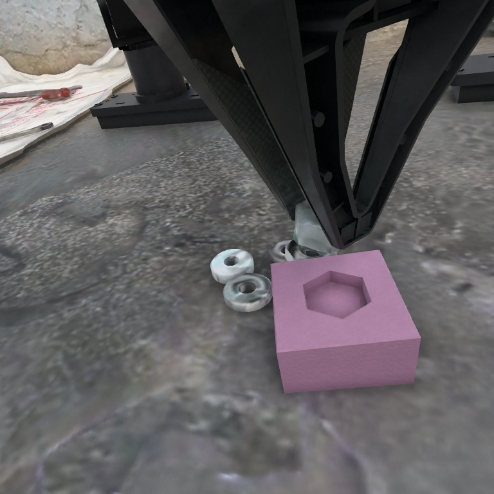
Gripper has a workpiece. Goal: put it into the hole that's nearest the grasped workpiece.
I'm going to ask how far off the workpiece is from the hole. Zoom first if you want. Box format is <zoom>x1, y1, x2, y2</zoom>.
<zoom>260, 190, 430, 360</zoom>
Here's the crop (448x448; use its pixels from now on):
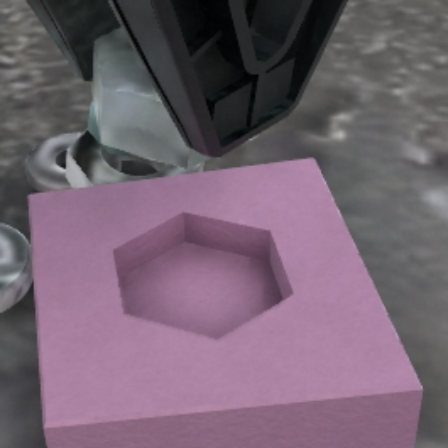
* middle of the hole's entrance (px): [199, 270]
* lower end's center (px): [171, 118]
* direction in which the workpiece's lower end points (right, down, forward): [0.06, 0.78, 0.62]
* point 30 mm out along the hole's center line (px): [191, 88]

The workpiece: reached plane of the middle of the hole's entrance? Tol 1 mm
no
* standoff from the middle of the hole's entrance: 2.37 cm
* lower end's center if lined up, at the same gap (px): [192, 131]
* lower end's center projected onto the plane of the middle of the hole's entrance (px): [179, 256]

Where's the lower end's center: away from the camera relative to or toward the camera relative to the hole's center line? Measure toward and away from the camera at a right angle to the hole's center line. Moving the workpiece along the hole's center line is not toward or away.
away

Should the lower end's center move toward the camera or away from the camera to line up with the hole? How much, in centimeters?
toward, 0.30 cm

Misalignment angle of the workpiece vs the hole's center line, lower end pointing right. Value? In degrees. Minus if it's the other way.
-7
